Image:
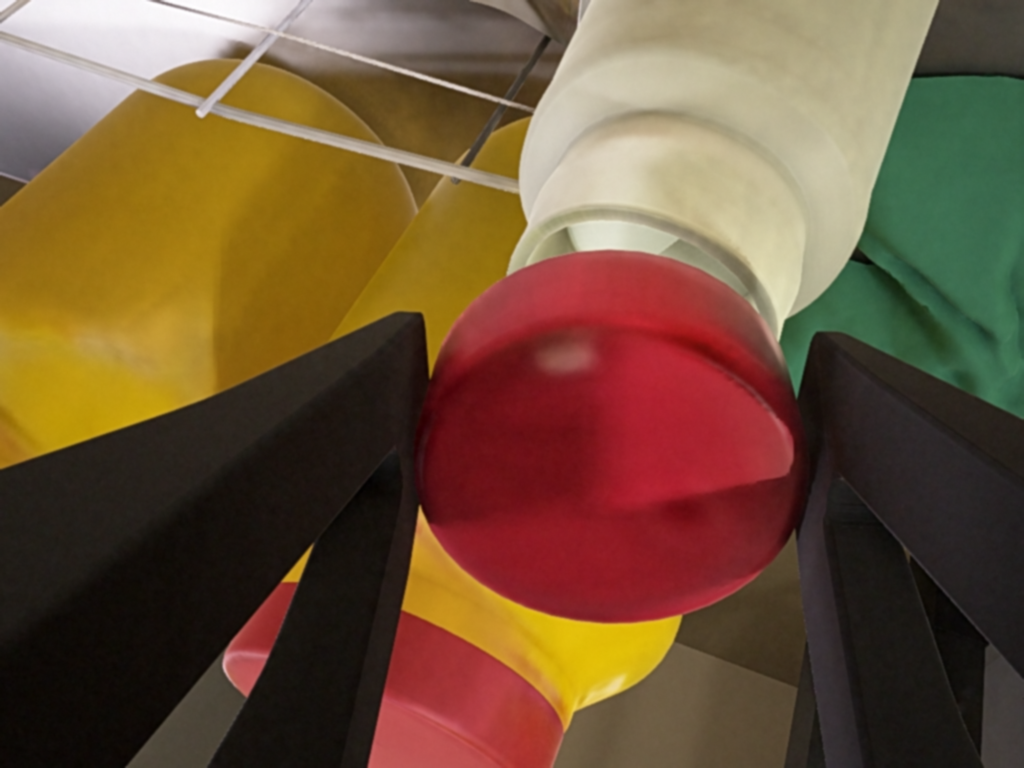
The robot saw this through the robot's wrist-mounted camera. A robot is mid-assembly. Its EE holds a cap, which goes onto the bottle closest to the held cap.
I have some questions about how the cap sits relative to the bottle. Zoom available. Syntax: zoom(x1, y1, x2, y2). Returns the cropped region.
zoom(330, 170, 850, 690)
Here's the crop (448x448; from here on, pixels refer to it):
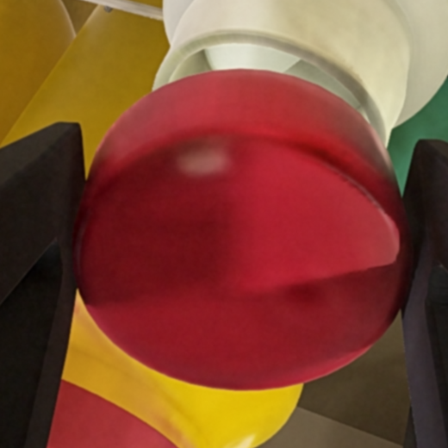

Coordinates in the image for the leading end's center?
(238, 207)

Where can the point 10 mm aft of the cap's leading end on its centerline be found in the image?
(237, 258)

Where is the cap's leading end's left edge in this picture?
(89, 167)

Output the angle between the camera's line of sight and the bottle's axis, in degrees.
47°

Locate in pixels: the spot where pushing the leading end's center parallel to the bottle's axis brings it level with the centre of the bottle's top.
(267, 133)

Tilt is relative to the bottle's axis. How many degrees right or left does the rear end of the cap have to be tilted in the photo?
12° left.

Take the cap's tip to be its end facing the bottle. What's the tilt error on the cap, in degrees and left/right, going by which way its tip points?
12° left

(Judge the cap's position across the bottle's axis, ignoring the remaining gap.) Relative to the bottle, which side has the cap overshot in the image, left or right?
Right

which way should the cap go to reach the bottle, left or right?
left

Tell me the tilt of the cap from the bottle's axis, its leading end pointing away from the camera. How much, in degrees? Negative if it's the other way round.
20

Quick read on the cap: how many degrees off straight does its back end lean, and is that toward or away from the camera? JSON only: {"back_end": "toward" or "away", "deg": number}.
{"back_end": "toward", "deg": 20}
